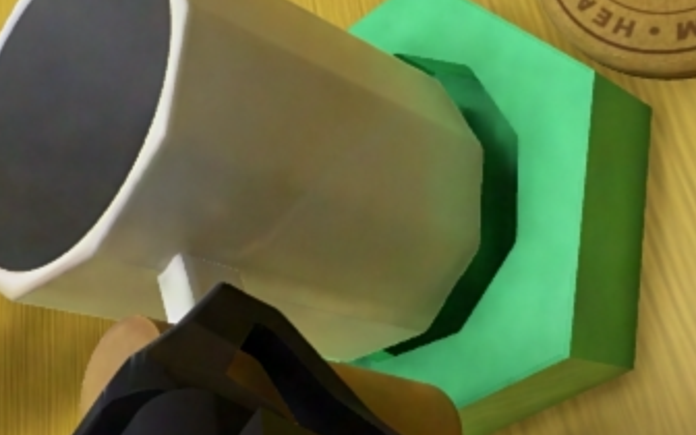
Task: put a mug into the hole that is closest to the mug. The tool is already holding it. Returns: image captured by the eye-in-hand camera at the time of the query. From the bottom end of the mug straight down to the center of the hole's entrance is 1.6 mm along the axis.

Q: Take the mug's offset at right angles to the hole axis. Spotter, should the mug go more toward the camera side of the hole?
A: Yes
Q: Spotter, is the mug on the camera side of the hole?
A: No
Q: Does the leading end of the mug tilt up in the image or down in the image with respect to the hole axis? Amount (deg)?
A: down, 1 degree
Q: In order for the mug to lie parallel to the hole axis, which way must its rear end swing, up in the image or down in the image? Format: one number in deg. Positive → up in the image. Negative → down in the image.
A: -1
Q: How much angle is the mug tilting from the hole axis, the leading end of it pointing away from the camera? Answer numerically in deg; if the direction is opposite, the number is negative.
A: -1
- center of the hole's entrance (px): [387, 198]
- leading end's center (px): [367, 208]
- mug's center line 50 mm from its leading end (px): [240, 164]
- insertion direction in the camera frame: [0.66, 0.32, 0.68]
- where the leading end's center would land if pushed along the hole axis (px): [371, 210]
